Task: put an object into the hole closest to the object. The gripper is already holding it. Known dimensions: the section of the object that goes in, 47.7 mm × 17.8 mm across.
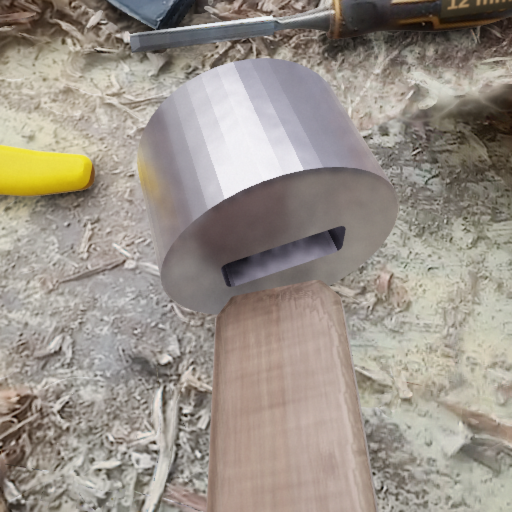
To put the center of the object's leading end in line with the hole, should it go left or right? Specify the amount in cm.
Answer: Right, 0.75 cm
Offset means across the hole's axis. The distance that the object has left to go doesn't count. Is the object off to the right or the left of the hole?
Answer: It's off to the left.
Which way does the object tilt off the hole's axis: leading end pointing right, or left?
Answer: Right
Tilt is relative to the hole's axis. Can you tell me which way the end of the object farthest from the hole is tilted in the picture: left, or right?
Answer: Left
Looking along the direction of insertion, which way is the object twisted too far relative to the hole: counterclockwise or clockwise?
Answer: counterclockwise
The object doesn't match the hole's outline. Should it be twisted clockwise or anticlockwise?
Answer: clockwise
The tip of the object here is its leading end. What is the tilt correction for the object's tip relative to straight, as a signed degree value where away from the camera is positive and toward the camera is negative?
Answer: -10°
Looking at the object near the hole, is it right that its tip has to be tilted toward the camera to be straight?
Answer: Yes
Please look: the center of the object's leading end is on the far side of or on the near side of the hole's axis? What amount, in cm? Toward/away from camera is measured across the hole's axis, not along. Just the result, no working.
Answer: Far side, 0.64 cm
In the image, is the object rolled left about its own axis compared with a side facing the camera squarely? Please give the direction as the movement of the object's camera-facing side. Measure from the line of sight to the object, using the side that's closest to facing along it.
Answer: Yes
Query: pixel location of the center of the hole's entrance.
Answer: (284, 257)
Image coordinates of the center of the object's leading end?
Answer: (278, 297)
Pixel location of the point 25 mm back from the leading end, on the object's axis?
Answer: (282, 358)
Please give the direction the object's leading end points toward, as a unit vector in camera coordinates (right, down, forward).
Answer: [-0.02, -0.79, 0.61]
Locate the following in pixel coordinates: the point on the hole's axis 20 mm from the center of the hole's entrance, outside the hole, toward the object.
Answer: (302, 303)
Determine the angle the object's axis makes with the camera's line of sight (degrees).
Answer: 58°
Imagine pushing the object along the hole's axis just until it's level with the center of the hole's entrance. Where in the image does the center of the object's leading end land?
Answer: (268, 271)
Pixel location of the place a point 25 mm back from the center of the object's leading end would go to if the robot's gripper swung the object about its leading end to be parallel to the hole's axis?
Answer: (300, 358)
